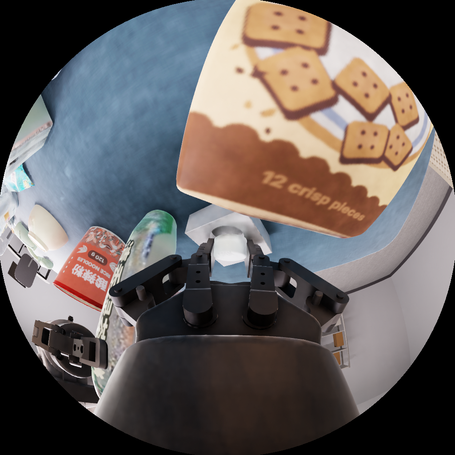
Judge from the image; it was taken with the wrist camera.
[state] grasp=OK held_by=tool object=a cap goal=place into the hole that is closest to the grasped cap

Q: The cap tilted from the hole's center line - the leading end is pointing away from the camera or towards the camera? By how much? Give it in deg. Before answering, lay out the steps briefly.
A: Leading end at (230, 240)
10 mm back along its center line: (230, 250)
If it were straight, that would be at (230, 249)
The difference has a component of 1.7 px away from the camera
At about 0.63 px/mm, that's 1.7 / 0.63 = 2.7 mm
Its back end leans asin(2.7 / 10) = 16° that way, so its leading end points towards the camera
=> towards, 16 degrees

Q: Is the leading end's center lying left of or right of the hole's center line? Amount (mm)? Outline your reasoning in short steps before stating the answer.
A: Leading end at (230, 240), hole at (226, 237)
Gap along the axis ≈ 6.3 mm
Pushed straight in, it lands at (230, 235)
Its miss has a component of 3.6 px right
Scale that way ≈ 1.03 px/mm
Offset = 3.6 / 1.03 = 3.5 mm
=> right, 3.5 mm

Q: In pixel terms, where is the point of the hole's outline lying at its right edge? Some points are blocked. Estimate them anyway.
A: (244, 237)

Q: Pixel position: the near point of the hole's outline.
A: (227, 225)

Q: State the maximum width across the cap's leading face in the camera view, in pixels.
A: 32 px

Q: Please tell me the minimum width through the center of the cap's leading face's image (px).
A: 12 px

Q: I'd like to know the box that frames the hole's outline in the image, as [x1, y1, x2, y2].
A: [210, 225, 244, 247]

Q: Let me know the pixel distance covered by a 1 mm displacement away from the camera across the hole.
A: 0.6

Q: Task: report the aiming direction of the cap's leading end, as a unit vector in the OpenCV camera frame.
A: [0.03, -0.89, 0.45]

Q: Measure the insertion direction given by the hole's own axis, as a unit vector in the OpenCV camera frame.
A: [0.02, -0.73, 0.68]

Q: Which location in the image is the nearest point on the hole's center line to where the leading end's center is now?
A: (226, 242)
